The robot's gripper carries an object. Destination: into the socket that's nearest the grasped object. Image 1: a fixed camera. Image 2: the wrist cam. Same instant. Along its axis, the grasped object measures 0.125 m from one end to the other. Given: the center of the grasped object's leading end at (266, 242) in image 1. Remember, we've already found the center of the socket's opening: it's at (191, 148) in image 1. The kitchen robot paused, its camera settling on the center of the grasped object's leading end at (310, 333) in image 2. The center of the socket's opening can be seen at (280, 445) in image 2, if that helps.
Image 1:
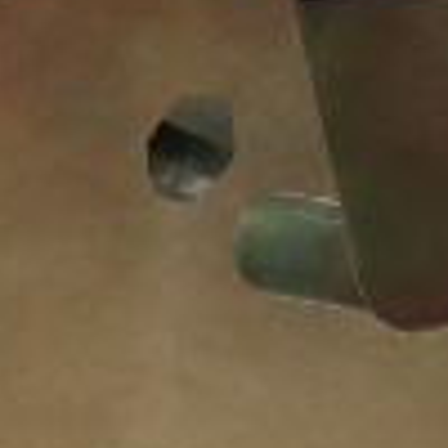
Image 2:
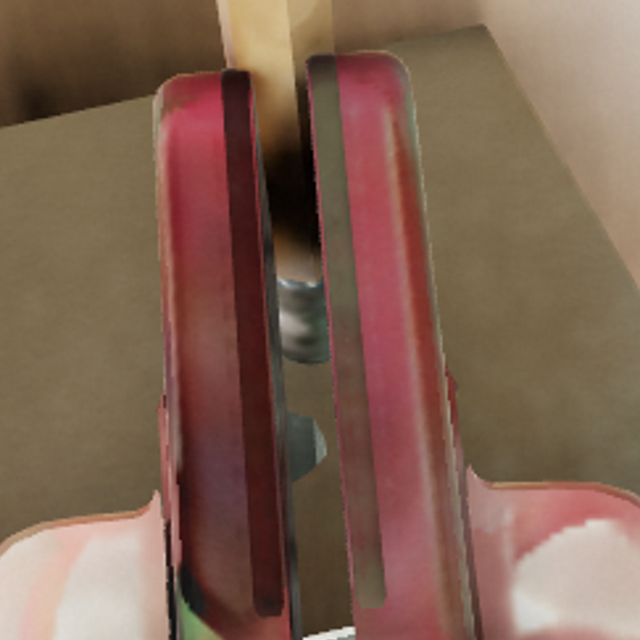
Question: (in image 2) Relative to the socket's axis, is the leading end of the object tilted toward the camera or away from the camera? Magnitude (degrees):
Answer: away, 10°

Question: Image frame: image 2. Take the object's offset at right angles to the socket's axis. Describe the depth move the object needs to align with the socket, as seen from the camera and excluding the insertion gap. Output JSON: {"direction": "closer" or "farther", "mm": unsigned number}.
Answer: {"direction": "closer", "mm": 2.2}

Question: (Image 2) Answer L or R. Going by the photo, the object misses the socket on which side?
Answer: R

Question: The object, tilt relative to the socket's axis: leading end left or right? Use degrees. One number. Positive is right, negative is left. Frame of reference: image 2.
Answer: 1

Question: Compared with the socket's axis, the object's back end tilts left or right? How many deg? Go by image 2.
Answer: left, 1°
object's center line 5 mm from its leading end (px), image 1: (317, 251)
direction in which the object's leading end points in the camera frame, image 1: [-0.65, -0.14, 0.75]
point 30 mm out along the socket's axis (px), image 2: (254, 192)
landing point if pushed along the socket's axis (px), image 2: (317, 422)
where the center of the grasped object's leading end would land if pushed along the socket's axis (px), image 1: (152, 190)
